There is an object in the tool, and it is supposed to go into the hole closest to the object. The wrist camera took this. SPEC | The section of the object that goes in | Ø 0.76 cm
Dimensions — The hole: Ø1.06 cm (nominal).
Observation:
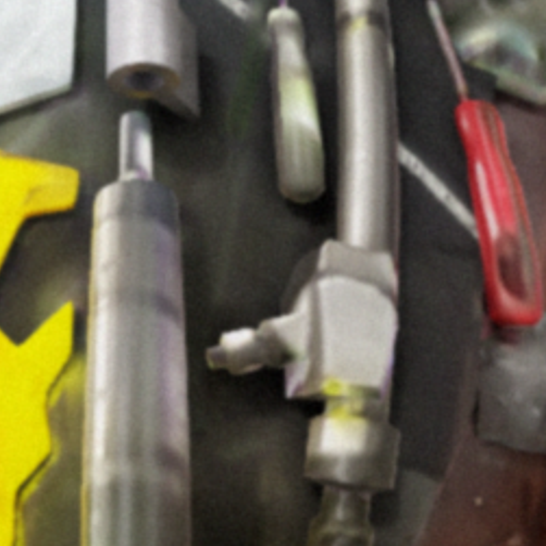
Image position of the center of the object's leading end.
[135, 119]

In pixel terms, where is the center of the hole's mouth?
[143, 81]

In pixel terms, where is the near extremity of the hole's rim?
[143, 71]

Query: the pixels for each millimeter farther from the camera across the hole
1.9

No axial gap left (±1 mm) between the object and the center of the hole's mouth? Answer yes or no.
No

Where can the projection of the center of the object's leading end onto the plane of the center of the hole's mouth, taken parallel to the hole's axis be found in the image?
[135, 75]

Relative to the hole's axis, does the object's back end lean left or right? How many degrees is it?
0°

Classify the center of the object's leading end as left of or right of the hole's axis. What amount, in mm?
Left, 2.1 mm

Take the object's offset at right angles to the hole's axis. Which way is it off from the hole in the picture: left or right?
Left

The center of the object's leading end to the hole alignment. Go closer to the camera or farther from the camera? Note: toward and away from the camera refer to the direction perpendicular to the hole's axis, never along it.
Farther

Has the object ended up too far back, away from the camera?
No

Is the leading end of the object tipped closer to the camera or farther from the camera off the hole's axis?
Farther

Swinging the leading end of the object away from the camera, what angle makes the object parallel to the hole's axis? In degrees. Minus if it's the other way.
-16
